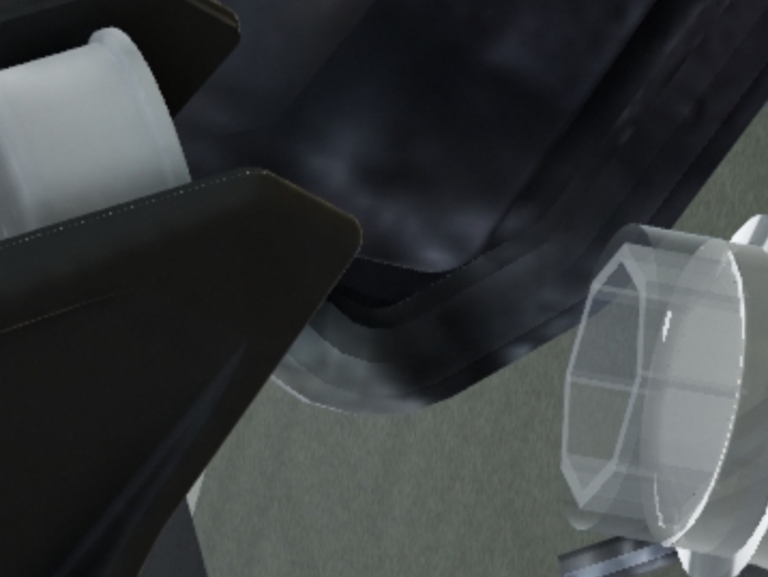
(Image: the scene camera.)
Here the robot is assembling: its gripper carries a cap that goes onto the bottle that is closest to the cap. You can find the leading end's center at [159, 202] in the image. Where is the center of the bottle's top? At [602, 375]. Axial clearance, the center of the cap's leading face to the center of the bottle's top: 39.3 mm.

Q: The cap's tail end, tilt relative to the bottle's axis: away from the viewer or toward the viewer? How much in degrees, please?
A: Toward, 1°
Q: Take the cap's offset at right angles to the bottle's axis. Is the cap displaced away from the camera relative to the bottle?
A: No
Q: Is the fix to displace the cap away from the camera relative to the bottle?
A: Yes
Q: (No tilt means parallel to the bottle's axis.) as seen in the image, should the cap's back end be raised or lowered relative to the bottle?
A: it should be raised.
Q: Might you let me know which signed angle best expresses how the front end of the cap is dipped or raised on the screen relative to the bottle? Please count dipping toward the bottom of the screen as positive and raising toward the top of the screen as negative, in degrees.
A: -25°
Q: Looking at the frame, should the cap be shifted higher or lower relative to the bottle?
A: Lower
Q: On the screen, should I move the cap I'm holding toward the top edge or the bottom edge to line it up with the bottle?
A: bottom
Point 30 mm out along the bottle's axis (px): [247, 313]
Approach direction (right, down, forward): [0.93, 0.20, 0.32]
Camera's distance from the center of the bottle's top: 47.3 cm
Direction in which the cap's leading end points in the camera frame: [0.91, -0.24, 0.35]
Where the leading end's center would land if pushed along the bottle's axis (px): [629, 287]
